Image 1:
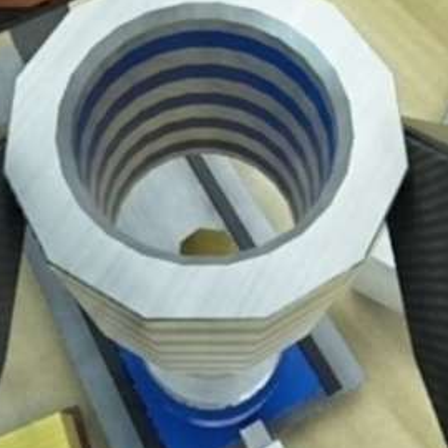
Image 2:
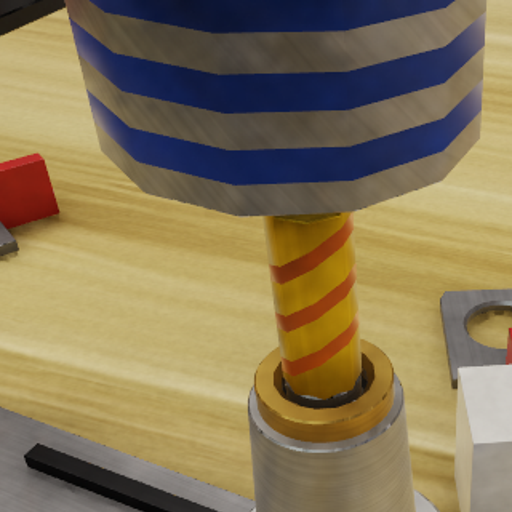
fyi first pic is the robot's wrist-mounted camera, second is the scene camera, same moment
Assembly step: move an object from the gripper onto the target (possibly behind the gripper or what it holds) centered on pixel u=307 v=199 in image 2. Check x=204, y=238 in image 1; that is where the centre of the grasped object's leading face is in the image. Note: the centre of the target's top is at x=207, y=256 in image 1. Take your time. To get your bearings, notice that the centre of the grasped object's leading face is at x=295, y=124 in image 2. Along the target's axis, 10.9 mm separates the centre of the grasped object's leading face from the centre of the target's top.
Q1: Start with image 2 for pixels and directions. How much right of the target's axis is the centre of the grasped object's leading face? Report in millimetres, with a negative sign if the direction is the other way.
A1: -1
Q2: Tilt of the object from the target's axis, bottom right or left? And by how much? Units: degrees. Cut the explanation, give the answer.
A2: 0°
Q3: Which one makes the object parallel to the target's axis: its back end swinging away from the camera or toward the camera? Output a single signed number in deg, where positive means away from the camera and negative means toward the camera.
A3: -1
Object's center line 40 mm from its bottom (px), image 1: x=203, y=136
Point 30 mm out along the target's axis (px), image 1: x=206, y=202
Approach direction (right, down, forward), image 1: [0.04, 0.42, 0.91]
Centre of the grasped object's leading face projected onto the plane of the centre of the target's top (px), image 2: x=302, y=199
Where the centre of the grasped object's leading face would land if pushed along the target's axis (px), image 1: x=205, y=255
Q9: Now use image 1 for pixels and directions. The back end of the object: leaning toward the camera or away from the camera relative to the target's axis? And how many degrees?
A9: Away, 1°
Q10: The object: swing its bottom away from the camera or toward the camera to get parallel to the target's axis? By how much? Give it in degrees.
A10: Away, 1°
